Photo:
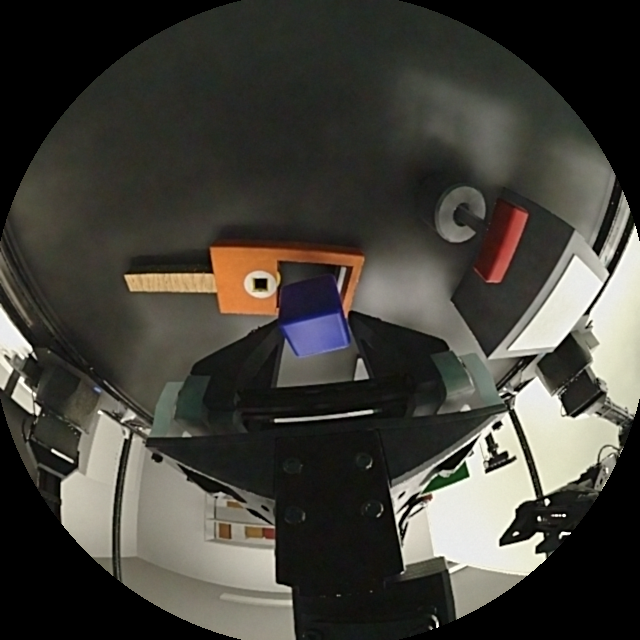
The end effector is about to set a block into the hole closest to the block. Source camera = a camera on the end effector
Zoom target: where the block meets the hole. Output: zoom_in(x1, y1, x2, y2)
zoom_in(210, 220, 360, 370)
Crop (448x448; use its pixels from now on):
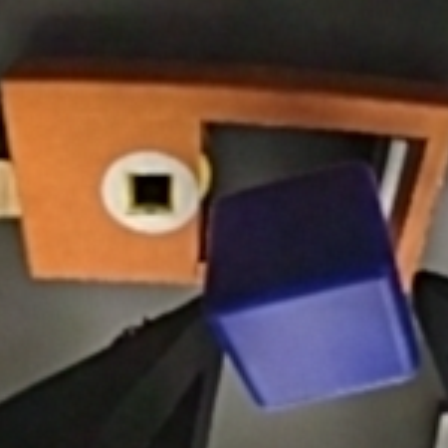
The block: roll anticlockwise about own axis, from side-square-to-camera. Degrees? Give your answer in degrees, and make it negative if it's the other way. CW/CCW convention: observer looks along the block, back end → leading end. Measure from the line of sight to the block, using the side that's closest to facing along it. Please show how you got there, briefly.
Across its leading end, its midline runs from [235, 250] to [380, 213]
Square to the camera, that would run from [232, 240] to [382, 224]
So it's rolled about 11° anticlockwise
So: 11
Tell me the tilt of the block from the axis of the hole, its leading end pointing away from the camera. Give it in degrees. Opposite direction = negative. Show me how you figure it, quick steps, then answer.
If it were straight, the block would be seen about 39° from end-on
It's seen about 38° from end-on
Its back end leans 39 - 38 = 1° nearer to the camera, so its leading end points further from the camera
So: 1
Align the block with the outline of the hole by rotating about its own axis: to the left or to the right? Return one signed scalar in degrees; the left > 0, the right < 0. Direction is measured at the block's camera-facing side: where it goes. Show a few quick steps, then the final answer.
Across its leading end, its midline runs from [235, 250] to [380, 213]
Matched to the hole, that would run from [231, 228] to [380, 236]
So it's rolled about 22° to the left
So: -22
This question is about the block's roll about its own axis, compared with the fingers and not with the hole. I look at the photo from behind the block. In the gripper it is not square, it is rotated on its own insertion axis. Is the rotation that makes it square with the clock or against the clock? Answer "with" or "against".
with
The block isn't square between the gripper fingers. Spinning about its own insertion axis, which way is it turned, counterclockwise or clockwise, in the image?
counterclockwise
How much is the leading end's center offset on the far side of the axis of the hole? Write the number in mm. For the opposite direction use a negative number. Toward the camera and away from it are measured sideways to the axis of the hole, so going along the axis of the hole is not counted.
5.8
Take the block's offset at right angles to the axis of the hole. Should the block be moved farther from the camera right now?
No
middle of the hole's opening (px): [305, 202]
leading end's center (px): [307, 232]
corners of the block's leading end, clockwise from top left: [210, 195], [365, 153], [394, 266], [257, 299]
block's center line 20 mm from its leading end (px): [312, 284]
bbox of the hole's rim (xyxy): [196, 120, 427, 271]
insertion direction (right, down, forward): [-0.08, -0.70, 0.71]
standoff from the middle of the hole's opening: 5.2 mm
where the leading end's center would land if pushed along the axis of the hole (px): [305, 219]
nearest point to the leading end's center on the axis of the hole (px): [306, 214]
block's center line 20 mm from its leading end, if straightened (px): [312, 285]
